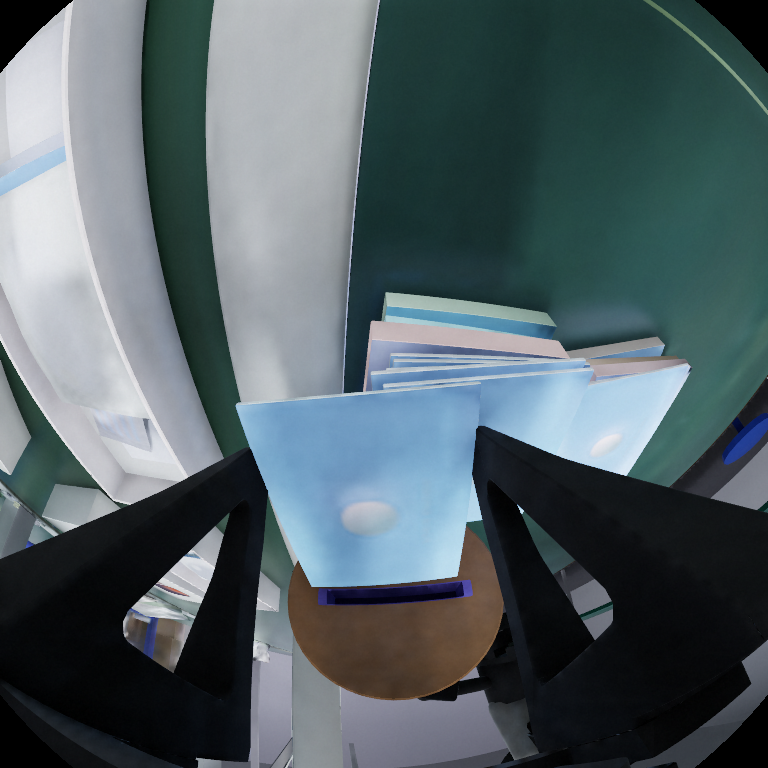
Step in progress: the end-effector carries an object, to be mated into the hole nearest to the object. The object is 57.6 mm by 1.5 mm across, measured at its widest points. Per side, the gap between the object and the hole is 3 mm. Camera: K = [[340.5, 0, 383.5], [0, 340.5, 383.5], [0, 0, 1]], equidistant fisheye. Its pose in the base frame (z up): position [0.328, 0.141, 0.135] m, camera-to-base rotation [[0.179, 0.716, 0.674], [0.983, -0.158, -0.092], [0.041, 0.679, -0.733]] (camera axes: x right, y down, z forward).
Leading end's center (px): (384, 583)
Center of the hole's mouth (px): (395, 595)
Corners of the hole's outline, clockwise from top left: (326, 589), (462, 581), (464, 596), (326, 604)
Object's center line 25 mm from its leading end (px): (378, 549)
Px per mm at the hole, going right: 2.2
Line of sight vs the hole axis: 11°
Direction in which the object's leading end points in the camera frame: [0.08, 0.87, 0.48]
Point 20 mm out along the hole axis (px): (394, 586)
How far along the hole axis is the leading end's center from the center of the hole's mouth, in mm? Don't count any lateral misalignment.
Hard to tell when looking along the axis: about 19 to 37 mm. A side view would help.
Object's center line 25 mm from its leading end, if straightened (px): (380, 566)
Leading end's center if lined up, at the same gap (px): (393, 582)
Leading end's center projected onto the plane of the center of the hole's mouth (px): (386, 596)
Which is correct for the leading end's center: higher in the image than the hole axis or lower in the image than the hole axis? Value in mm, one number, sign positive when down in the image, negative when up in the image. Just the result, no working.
0
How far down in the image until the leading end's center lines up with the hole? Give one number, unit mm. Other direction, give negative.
0
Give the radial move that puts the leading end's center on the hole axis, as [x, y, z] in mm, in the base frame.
[0.5, 3.7, -0.2]
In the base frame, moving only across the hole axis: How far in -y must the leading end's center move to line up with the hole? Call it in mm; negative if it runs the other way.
-4
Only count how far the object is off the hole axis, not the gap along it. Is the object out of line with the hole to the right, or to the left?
left
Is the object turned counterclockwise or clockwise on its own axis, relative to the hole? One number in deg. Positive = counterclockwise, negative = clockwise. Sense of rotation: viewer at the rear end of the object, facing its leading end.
1
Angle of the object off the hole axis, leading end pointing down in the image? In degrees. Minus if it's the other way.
14
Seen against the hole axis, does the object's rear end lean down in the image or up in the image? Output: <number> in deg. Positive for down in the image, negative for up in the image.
-14
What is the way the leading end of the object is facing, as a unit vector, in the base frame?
[0.96, -0.11, 0.25]
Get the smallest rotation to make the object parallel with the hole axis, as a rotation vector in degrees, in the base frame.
[2, 14, -1]
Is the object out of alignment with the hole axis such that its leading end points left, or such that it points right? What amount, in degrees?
2° right
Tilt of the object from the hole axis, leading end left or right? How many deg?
2° right
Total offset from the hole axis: 4 mm
